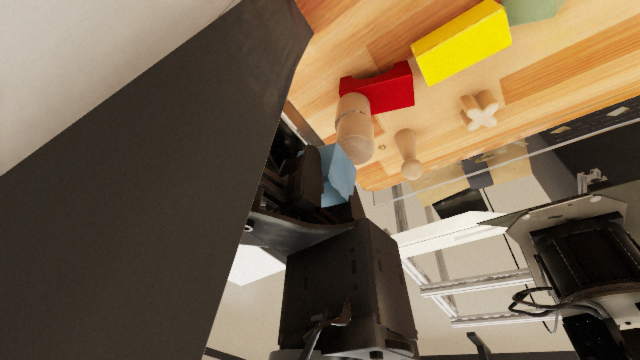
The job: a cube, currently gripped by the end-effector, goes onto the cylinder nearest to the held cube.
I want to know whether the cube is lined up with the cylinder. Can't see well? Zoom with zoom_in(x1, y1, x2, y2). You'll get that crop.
zoom_in(250, 60, 420, 230)
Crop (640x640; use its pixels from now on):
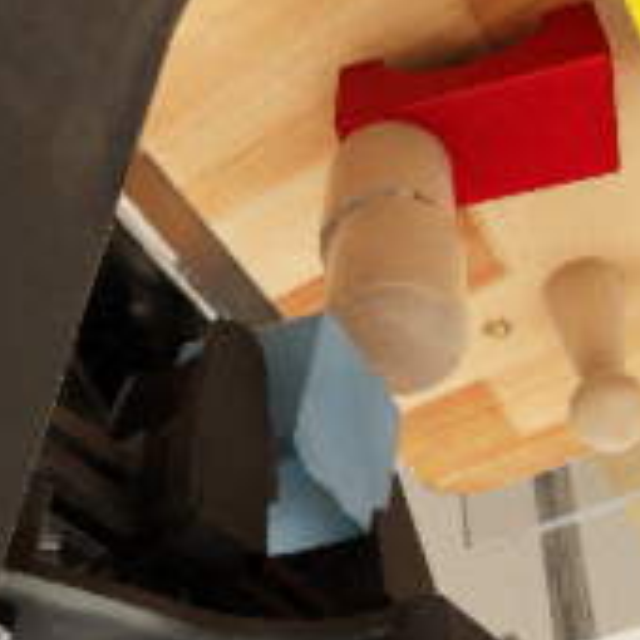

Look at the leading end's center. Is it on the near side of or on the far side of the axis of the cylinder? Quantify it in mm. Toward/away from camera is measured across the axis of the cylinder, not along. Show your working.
Leading end at [295, 376], cylinder at [393, 344]
Gap along the axis ≈ 15.6 mm
Pushed straight on, it lands at [301, 323]
Its miss has a component of 17.1 px to the near side
Scale that way ≈ 4.11 px/mm
Offset = 17.1 / 4.11 = 4.2 mm
Answer: 4.2 mm to the near side

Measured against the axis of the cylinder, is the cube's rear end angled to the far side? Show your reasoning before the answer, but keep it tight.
Leading end at [295, 376]
10 mm back along its center line: [284, 420]
If it were straight, that would be at [290, 414]
The difference has a component of 7.7 px to the far side
At about 4.18 px/mm, that's 7.7 / 4.18 = 1.8 mm
Its rear end leans asin(1.8 / 10) = 10° that way, so its leading end points to the near side
Answer: Yes

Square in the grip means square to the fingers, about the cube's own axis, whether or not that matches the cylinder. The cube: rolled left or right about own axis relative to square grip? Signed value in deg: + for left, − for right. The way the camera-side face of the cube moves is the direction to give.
-10

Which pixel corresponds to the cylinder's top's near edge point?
[399, 283]

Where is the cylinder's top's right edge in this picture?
[468, 348]

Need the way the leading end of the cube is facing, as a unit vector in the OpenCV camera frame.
[0.21, -0.81, 0.54]

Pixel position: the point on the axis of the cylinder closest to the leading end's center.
[393, 399]

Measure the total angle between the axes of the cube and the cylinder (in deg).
13
